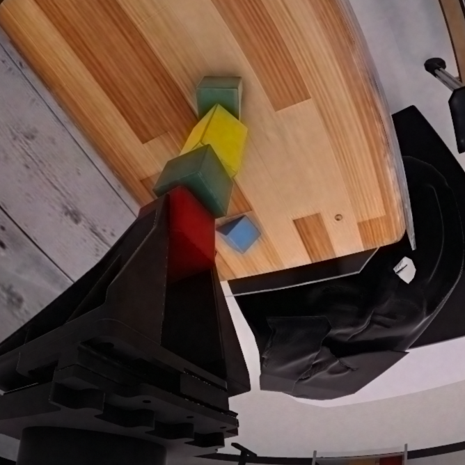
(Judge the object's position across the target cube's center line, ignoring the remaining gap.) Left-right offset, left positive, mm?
3.3 mm

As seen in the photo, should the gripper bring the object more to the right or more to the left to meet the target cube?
It should bring it more to the right.

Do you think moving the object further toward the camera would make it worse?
No

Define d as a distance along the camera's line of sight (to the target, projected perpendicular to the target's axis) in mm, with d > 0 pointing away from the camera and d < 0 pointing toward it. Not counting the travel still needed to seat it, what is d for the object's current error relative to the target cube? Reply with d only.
5.9

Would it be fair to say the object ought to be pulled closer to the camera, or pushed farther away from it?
pulled

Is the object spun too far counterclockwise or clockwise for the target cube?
Counterclockwise

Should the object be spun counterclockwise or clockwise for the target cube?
Clockwise

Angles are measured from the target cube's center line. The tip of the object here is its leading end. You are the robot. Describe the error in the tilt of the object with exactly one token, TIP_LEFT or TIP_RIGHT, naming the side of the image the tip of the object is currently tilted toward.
TIP_LEFT

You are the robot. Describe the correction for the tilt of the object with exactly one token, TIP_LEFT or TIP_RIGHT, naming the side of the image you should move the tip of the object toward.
TIP_RIGHT
